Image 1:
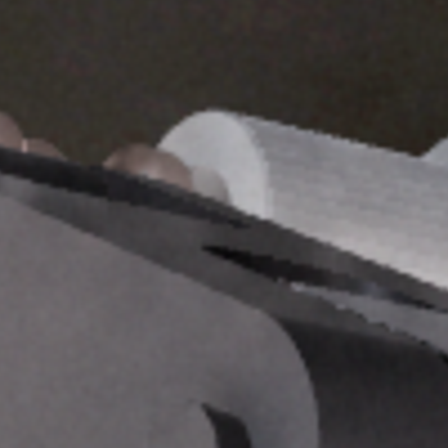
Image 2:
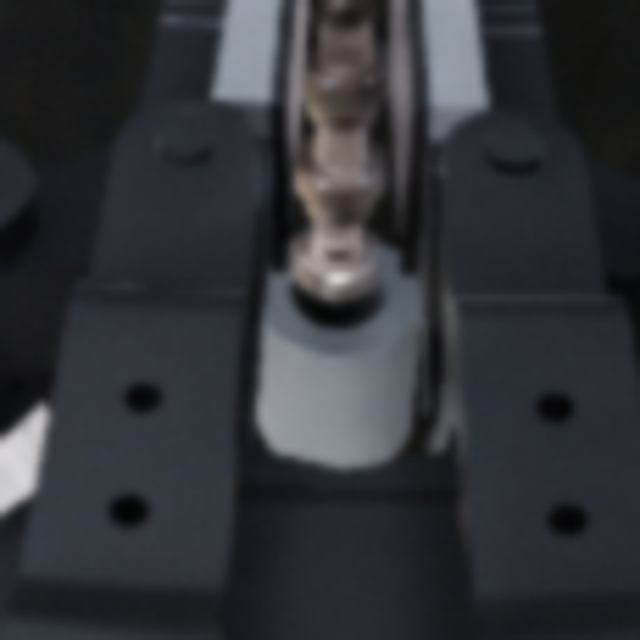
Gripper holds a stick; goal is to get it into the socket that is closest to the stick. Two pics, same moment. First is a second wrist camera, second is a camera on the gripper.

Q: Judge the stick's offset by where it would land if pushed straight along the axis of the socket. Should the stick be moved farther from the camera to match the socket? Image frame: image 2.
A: No
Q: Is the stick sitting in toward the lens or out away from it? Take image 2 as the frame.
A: out
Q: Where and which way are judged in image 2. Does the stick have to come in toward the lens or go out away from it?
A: in
